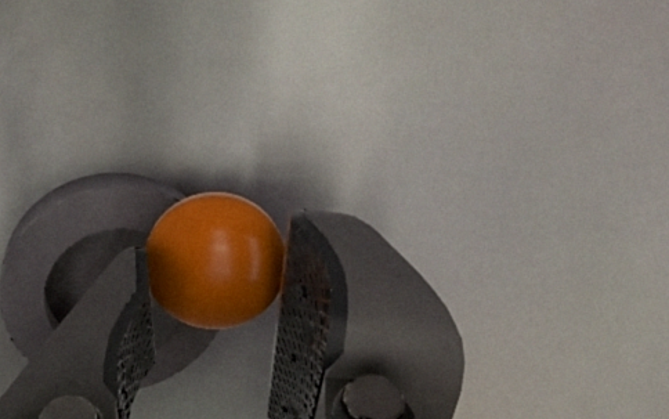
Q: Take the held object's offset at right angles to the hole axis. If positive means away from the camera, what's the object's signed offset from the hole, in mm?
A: -4.8 mm

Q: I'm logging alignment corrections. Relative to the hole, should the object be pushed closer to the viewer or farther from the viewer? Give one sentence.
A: It should be pushed farther from the viewer.

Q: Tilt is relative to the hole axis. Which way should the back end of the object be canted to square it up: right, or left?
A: It should be canted right.

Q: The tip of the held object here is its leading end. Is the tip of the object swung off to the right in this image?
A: Yes.

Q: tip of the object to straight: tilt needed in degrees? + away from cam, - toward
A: -5.1°

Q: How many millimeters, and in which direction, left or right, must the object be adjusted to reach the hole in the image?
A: 23.3 mm, left

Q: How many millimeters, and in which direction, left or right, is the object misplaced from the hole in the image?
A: 23.3 mm, right

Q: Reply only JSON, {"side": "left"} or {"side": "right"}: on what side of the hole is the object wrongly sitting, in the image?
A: {"side": "right"}
